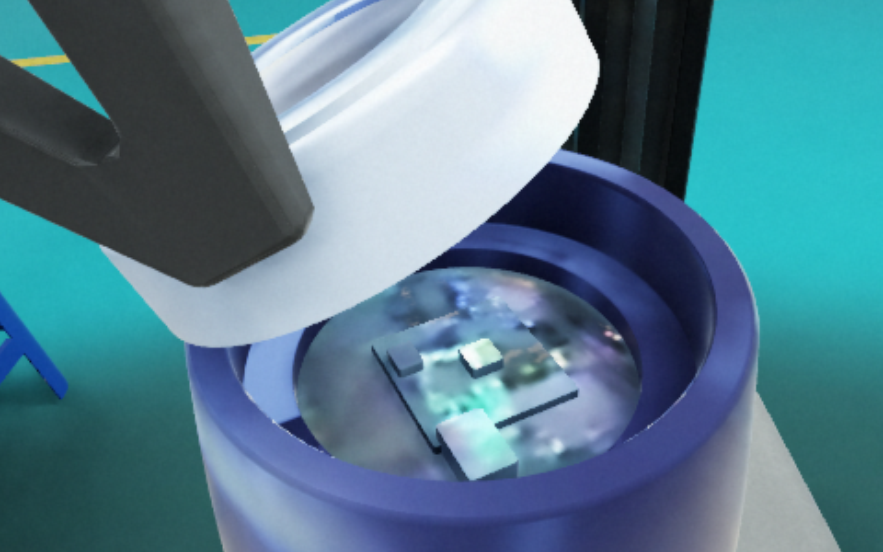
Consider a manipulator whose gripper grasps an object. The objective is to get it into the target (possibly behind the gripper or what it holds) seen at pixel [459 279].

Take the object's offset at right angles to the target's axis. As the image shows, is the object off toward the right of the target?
No

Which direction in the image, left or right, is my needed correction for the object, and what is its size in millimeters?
Right, 10.4 mm

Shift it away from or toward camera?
Toward

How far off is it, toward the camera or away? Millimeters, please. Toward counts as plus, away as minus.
-3.0 mm

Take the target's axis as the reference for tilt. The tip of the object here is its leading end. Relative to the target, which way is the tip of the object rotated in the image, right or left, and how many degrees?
Right, 26 degrees

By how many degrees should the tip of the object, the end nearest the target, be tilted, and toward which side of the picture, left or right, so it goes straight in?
26° to the left

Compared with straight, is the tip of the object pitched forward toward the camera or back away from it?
The tip is pitched forward toward the camera.
